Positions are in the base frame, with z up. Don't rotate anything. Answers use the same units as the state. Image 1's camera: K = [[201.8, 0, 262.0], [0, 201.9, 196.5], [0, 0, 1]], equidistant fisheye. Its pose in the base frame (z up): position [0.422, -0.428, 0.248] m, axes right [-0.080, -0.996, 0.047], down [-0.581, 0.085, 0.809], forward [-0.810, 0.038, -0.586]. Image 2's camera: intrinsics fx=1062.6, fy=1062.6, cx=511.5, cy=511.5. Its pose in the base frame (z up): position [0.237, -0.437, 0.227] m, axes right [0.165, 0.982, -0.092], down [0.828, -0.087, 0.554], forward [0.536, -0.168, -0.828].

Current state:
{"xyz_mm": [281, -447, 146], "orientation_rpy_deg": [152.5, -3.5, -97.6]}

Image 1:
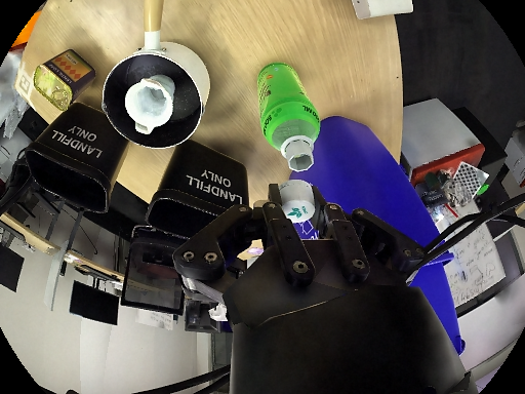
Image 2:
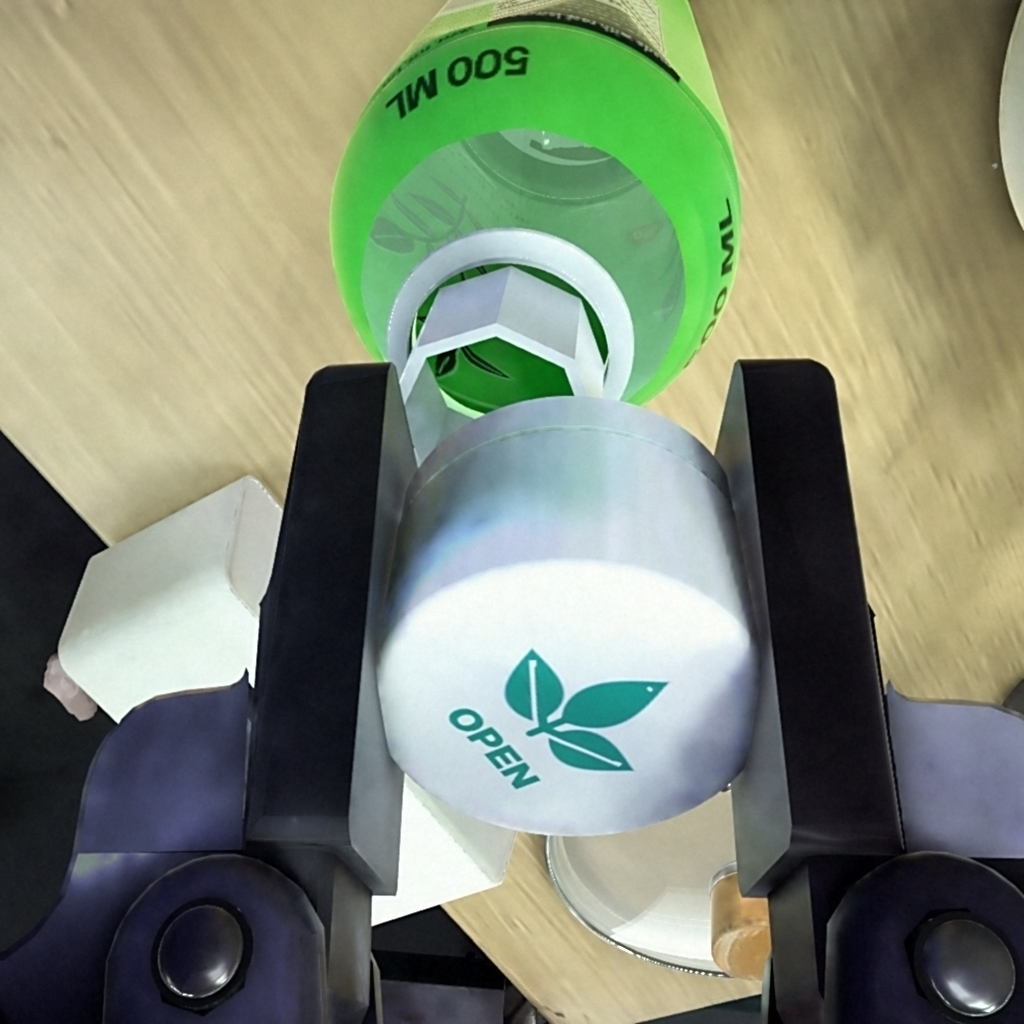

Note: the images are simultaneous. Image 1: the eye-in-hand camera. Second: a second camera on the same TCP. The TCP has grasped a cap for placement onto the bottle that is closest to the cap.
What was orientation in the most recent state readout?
[152.5, -3.5, -97.6]
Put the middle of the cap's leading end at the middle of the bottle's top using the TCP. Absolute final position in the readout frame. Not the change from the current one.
[285, -458, 117]
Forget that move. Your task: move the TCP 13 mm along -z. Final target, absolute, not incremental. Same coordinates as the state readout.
[281, -447, 133]
